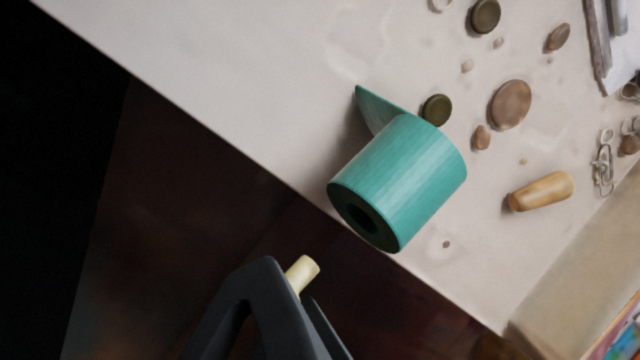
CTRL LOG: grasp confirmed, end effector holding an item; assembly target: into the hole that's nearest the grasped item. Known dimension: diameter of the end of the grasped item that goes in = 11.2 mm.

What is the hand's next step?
Shift the item 1.6 mm right and 4.0 mm towards the camera. Then guide it straight in.
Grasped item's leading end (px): [312, 262]
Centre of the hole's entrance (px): [361, 218]
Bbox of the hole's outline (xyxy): [345, 203, 378, 234]
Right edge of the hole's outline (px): [377, 234]
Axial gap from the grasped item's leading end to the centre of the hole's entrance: 17.9 mm
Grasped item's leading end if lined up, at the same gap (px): [318, 263]
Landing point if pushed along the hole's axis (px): [355, 218]
